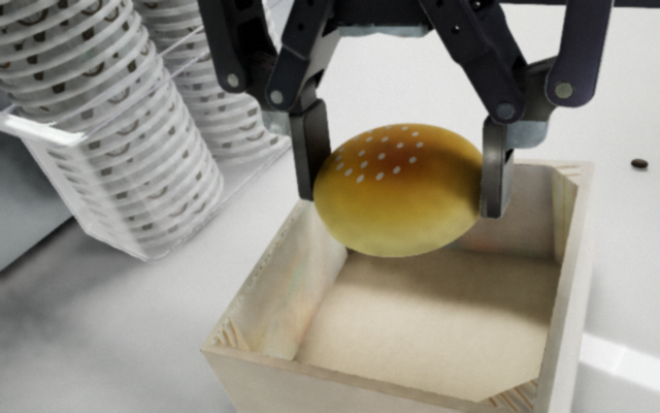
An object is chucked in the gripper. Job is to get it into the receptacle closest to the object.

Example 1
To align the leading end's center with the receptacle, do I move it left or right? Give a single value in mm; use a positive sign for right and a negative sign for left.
-3.6
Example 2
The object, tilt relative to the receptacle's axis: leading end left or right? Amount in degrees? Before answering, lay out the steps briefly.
Leading end at (401, 194)
10 mm back along its center line: (398, 175)
If it were straight, that would be at (396, 174)
The difference has a component of 1.3 px right
At about 2.6 px/mm, that's 1.3 / 2.6 = 0.5 mm
Its top leans asin(0.5 / 10) = 3° that way, so its leading end points left
Answer: 3° left
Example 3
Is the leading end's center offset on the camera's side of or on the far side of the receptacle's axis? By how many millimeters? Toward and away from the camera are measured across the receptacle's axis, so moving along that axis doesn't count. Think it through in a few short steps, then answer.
Leading end at (401, 194), receptacle at (406, 251)
Gap along the axis ≈ 25.8 mm
Pushed straight in, it lands at (412, 241)
Its miss has a component of 8.3 px away from the camera
Scale that way ≈ 1.63 px/mm
Offset = 8.3 / 1.63 = 5.1 mm
Answer: 5.1 mm to the far side
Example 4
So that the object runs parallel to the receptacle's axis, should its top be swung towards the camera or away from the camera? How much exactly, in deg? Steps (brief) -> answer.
Leading end at (401, 194)
10 mm back along its center line: (398, 175)
If it were straight, that would be at (396, 174)
The difference has a component of 1.2 px towards the camera
At about 1.54 px/mm, that's 1.2 / 1.54 = 0.8 mm
Its top leans asin(0.8 / 10) = 5° that way, so its leading end points away from the camera
Answer: 5° away
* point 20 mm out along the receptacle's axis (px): (397, 215)
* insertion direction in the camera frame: [0.25, 0.75, 0.61]
